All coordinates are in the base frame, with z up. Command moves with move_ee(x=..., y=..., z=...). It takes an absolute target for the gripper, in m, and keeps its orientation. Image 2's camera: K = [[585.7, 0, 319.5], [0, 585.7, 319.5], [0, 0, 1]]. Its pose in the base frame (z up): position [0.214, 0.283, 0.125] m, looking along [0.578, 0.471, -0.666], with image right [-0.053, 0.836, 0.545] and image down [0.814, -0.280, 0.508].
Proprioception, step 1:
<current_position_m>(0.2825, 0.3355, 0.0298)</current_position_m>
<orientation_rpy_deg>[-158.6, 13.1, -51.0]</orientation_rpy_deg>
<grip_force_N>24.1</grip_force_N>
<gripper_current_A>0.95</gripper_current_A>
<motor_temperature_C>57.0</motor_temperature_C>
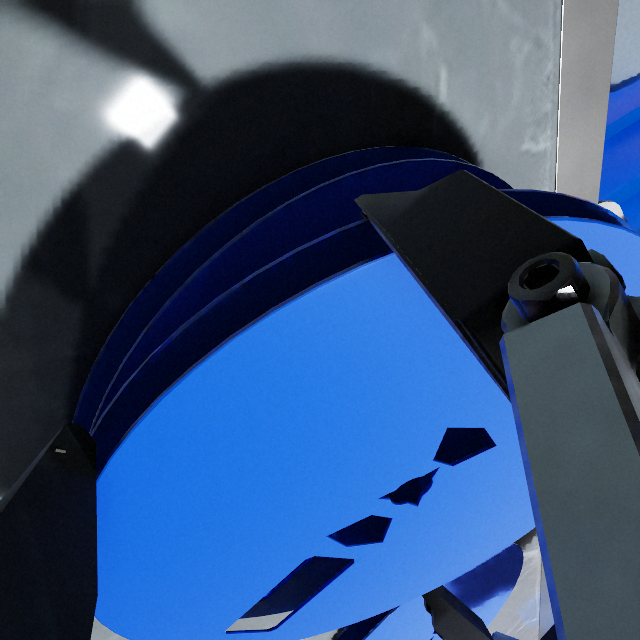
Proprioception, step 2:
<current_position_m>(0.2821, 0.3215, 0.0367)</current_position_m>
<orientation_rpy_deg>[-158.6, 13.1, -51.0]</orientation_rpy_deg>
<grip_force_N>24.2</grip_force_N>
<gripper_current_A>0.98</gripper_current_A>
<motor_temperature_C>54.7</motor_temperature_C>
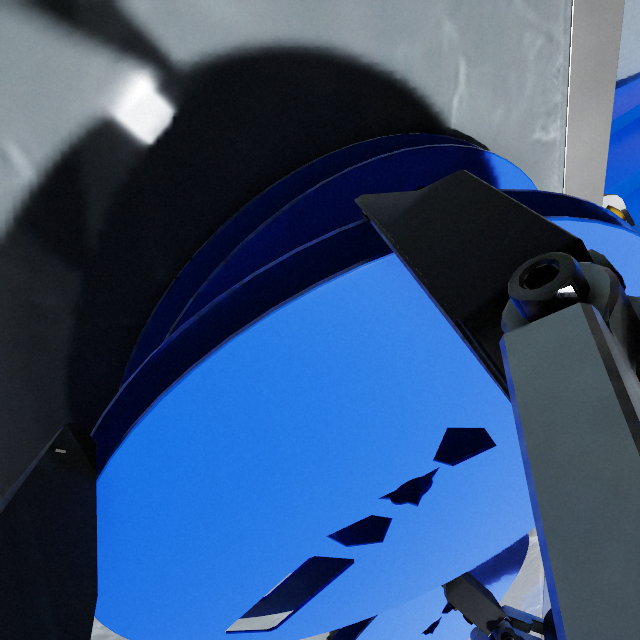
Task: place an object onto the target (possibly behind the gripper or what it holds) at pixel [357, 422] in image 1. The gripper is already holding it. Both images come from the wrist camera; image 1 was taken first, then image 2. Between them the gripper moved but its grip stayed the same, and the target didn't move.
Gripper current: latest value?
0.98 A
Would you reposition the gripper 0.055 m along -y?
move_ee(x=0.2821, y=0.2665, z=0.0367)
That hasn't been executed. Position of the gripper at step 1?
(0.2825, 0.3355, 0.0298)
